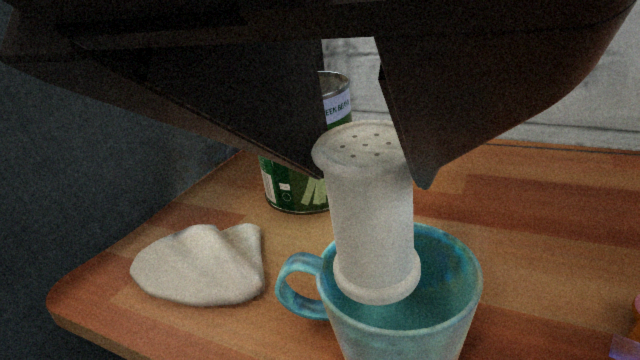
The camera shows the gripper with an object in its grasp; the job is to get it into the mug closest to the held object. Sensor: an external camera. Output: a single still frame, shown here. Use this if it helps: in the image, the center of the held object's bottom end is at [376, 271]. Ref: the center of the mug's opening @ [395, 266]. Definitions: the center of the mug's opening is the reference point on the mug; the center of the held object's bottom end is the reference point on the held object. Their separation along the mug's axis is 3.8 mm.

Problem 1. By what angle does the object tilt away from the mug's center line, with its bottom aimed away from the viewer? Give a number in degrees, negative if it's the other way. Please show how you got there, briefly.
Bottom at [376, 271]
50 mm back along its center line: [365, 145]
If it were straight, that would be at [368, 138]
The difference has a component of 6.7 px toward the viewer
At about 1.44 px/mm, that's 6.7 / 1.44 = 4.7 mm
Its back end leans asin(4.7 / 50) = 5° that way, so its bottom points away from the viewer
Answer: 5
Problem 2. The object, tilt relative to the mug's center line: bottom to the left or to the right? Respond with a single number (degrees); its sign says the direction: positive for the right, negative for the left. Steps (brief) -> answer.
Bottom at [376, 271]
50 mm back along its center line: [365, 145]
If it were straight, that would be at [368, 138]
The difference has a component of 3.0 px to the left
At about 3.6 px/mm, that's 3.0 / 3.6 = 0.8 mm
Its back end leans asin(0.8 / 50) = 1° that way, so its bottom points to the right
Answer: 1
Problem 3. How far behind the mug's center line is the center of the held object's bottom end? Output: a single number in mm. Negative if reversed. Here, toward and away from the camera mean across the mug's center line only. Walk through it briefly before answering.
Bottom at [376, 271], mug at [395, 266]
Gap along the axis ≈ 3.8 mm
Pushed straight in, it lands at [377, 279]
Its miss has a component of 12.7 px toward the viewer
Scale that way ≈ 1.95 px/mm
Offset = 12.7 / 1.95 = 6.5 mm
Answer: -6.5
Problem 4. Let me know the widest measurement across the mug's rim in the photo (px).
157
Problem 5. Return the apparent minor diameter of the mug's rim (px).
107
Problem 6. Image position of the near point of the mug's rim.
[400, 329]
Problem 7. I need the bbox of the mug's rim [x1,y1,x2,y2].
[320, 222, 477, 329]
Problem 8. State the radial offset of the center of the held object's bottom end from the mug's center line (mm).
9.4
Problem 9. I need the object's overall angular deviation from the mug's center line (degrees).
5
